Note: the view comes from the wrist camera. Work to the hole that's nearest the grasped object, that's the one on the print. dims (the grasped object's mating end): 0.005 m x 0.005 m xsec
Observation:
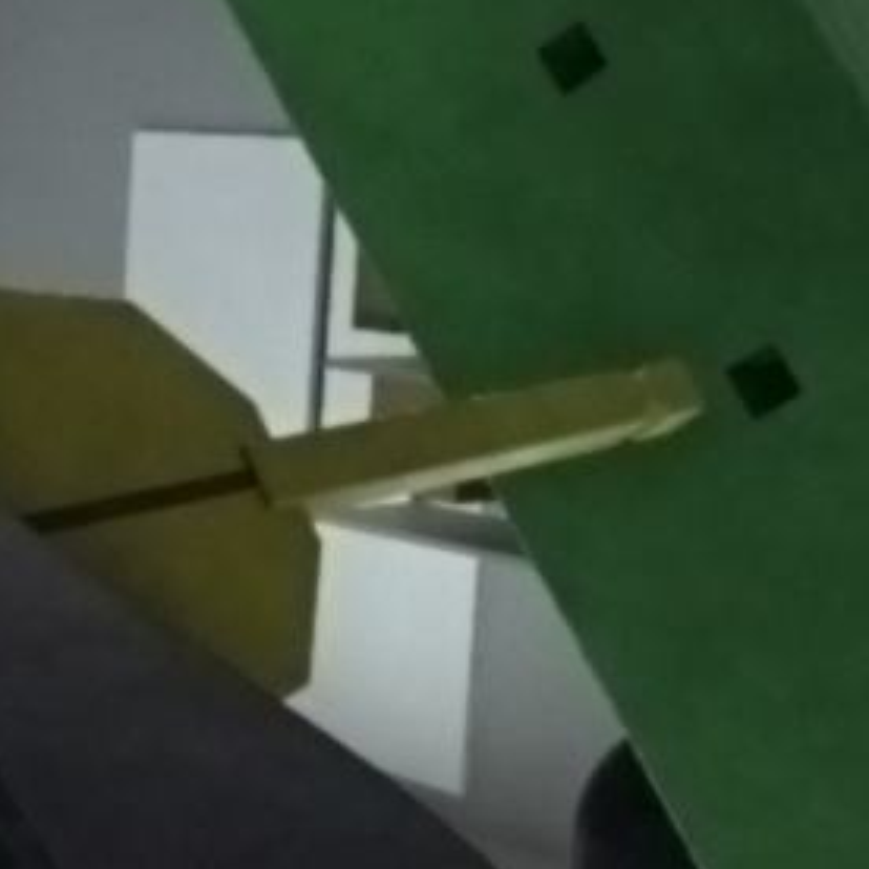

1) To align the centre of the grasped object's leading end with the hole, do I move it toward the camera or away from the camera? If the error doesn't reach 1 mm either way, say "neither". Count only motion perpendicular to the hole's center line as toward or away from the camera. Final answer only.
neither

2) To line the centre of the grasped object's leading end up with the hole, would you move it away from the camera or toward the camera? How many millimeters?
Toward, 0.1 mm

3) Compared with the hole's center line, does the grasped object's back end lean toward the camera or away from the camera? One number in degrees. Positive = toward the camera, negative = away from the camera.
-13

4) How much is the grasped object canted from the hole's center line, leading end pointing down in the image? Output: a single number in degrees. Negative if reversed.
-1
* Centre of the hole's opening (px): (763, 381)
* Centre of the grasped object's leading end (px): (674, 395)
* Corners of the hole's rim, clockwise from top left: (723, 370), (773, 341), (803, 392), (753, 421)
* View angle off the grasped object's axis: 35 degrees
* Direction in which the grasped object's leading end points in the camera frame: [0.74, -0.12, 0.67]
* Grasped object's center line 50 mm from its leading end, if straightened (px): (399, 445)
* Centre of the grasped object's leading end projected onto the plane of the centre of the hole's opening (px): (761, 380)
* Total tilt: 13 degrees
